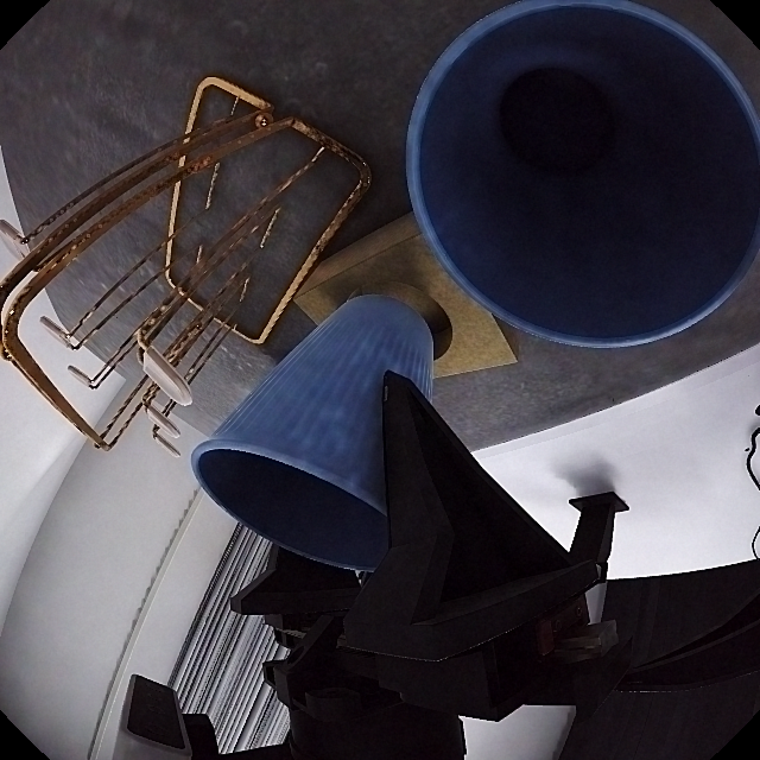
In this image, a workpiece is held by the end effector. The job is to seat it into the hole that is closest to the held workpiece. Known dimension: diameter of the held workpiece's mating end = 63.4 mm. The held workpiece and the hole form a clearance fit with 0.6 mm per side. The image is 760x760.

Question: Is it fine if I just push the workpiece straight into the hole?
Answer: Not yet. Tilt the workpiece's tail end 12° further from the camera, pivoting on its leading end. Move the workpiece 5 mm to the right and 4 mm further from the camera. Then slide it straight in.
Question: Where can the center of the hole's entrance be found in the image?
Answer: (397, 326)
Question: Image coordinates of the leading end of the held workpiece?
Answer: (381, 340)
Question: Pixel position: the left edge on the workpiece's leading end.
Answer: (333, 319)
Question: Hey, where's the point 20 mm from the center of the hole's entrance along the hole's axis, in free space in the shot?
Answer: (386, 351)
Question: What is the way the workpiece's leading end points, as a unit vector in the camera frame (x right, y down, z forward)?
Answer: [0.27, -0.65, 0.71]
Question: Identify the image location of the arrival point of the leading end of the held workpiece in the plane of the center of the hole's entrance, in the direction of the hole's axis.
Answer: (391, 318)
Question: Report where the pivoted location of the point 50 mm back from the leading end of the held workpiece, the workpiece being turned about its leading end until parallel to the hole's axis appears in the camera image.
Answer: (345, 417)
